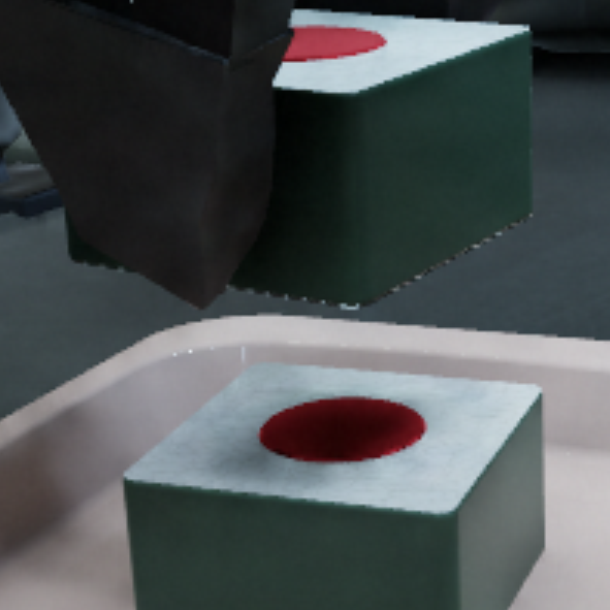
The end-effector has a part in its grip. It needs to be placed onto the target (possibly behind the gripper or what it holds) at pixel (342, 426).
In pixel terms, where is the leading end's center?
(307, 239)

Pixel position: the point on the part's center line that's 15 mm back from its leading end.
(300, 102)

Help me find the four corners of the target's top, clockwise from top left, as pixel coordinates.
(112, 476), (254, 357), (548, 382), (452, 512)

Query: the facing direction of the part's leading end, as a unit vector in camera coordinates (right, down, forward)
[0.03, 0.94, 0.33]

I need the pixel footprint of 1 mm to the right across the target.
9.0

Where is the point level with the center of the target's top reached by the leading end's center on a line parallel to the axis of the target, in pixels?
(318, 423)

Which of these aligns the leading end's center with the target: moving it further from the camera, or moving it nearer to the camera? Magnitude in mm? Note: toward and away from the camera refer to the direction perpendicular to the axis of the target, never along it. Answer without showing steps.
1.3 mm nearer

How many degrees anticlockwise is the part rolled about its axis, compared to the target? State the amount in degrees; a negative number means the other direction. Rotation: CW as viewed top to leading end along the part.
-12

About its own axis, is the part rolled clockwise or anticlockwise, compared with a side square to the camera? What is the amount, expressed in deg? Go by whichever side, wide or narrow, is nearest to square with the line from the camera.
35 degrees clockwise

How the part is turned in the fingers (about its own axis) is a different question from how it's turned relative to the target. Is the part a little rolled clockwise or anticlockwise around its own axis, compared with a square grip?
clockwise

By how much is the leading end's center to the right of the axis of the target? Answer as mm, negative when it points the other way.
-2.6

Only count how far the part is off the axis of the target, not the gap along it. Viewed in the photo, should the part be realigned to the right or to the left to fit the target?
Right

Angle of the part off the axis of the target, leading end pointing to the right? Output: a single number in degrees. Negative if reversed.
0
